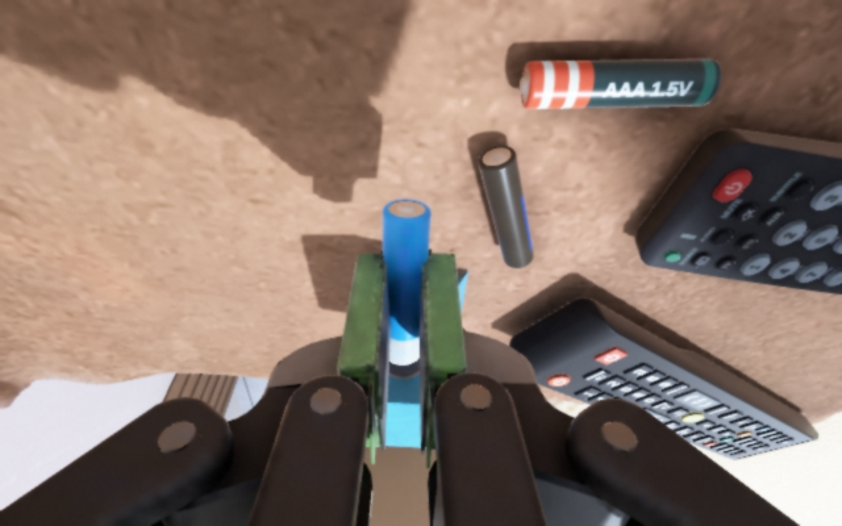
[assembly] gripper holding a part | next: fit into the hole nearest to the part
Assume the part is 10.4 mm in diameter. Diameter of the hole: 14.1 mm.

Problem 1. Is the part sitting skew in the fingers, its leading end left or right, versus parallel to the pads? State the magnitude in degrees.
Left, 1 degree
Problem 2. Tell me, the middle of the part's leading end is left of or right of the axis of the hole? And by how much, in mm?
Left, 0.2 mm
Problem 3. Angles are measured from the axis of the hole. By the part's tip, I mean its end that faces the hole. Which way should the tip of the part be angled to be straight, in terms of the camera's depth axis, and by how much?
Away from the camera, 14°
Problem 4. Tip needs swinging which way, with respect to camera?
Away from the camera.
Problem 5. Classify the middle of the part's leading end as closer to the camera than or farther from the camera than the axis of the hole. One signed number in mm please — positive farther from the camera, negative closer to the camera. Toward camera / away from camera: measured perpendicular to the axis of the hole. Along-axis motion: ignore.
-9.1
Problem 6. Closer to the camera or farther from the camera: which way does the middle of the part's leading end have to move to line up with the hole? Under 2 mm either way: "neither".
Farther
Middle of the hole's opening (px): (403, 356)
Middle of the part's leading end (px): (402, 351)
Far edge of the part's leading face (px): (402, 337)
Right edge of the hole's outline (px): (425, 355)
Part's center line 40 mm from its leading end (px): (406, 222)
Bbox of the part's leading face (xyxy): [383, 337, 421, 366]
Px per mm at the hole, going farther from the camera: 2.8
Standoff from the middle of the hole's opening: 18.7 mm
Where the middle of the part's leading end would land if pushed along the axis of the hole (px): (402, 382)
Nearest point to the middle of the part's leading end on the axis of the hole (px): (403, 323)
